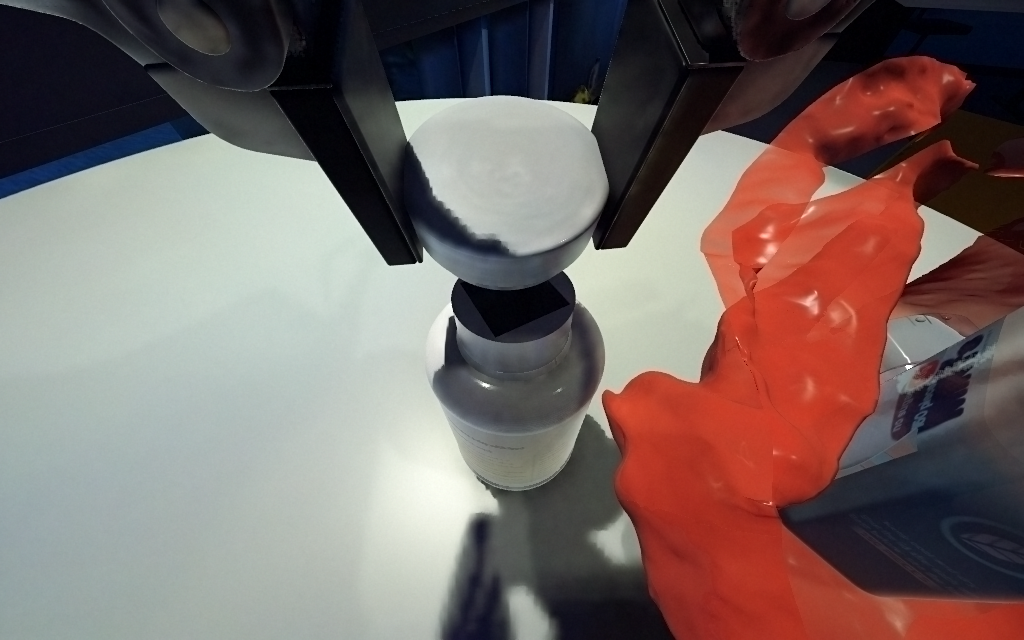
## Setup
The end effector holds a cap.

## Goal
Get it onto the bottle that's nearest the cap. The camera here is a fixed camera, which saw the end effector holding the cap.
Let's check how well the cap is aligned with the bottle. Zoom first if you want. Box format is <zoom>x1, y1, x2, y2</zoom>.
<zoom>360, 130, 660, 430</zoom>
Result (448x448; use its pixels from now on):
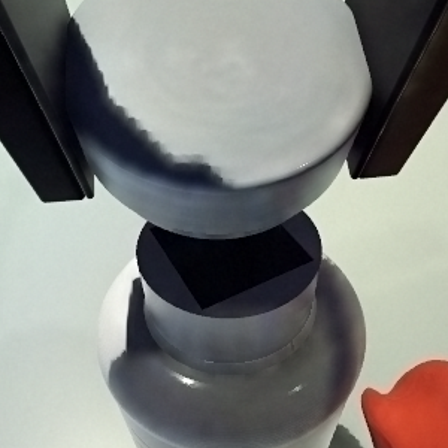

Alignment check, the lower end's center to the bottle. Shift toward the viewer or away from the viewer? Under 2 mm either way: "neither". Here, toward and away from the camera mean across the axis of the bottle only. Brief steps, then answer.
Lower end at [215, 135], bottle at [228, 243]
Gap along the axis ≈ 16.3 mm
Pushed straight on, it lands at [219, 214]
Its miss has a component of 29.4 px away from the viewer
Scale that way ≈ 3.91 px/mm
Offset = 29.4 / 3.91 = 7.5 mm
Answer: Toward

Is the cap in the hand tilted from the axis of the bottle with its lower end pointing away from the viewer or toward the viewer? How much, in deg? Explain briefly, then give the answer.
If it were straight, the cap would be seen about 57° from end-on
It's seen about 39° from end-on
Its upper end leans 57 - 39 = 18° toward the viewer, so its lower end points away from the viewer
Answer: 18° away

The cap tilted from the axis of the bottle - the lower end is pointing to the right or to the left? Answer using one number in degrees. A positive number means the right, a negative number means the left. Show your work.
Lower end at [215, 135]
10 mm back along its center line: [216, 86]
If it were straight, that would be at [213, 71]
The difference has a component of 3.0 px to the right
At about 7.27 px/mm, that's 3.0 / 7.27 = 0.4 mm
Its upper end leans asin(0.4 / 10) = 2° that way, so its lower end points to the left
Answer: -2
